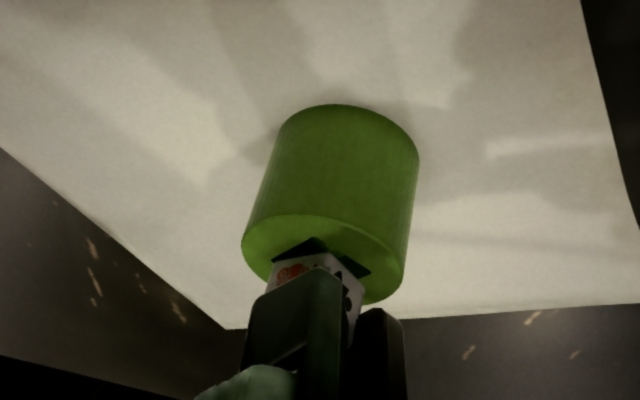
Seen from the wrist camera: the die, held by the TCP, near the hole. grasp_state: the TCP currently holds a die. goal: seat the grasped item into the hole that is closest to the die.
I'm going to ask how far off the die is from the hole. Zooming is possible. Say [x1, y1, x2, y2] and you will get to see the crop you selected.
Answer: [210, 160, 410, 360]
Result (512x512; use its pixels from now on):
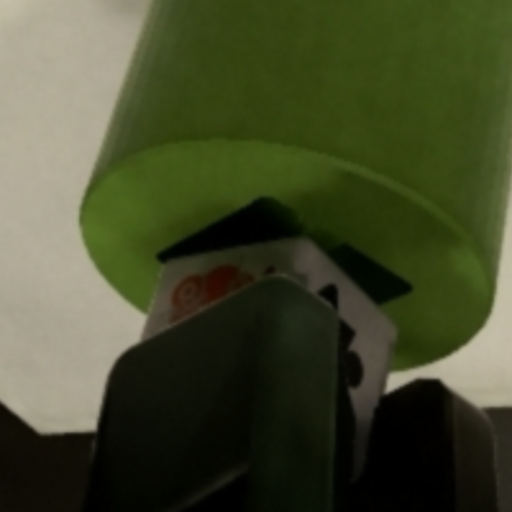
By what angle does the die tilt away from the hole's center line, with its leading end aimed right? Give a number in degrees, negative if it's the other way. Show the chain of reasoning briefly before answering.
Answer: Leading end at [282, 290]
10 mm back along its center line: [256, 391]
If it were straight, that would be at [258, 391]
The difference has a component of 1.1 px left
At about 11.87 px/mm, that's 1.1 / 11.87 = 0.1 mm
Its tail end leans asin(0.1 / 10) = 1° that way, so its leading end points right
Answer: 1
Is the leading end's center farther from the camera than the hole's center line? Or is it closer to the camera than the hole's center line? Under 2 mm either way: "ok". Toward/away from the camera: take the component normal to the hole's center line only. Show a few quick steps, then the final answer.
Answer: Leading end at [282, 290], hole at [282, 272]
Gap along the axis ≈ 1.8 mm
Pushed straight in, it lands at [286, 273]
Its miss has a component of 0.4 px closer to the camera
Scale that way ≈ 5.68 px/mm
Offset = 0.4 / 5.68 = 0.1 mm
Answer: ok
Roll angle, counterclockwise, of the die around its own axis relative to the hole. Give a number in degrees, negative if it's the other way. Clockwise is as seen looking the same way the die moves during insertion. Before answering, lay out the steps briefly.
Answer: Across its leading end, its midline runs from [211, 301] to [358, 278]
Matched to the hole, that would run from [229, 313] to [340, 264]
So it's rolled about 17° clockwise
Answer: -17
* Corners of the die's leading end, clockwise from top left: [160, 255], [308, 229], [404, 324], [259, 343]
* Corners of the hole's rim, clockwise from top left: [150, 256], [267, 194], [419, 288], [295, 341]
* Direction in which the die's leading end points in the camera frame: [0.21, -0.79, 0.58]
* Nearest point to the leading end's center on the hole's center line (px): [278, 289]
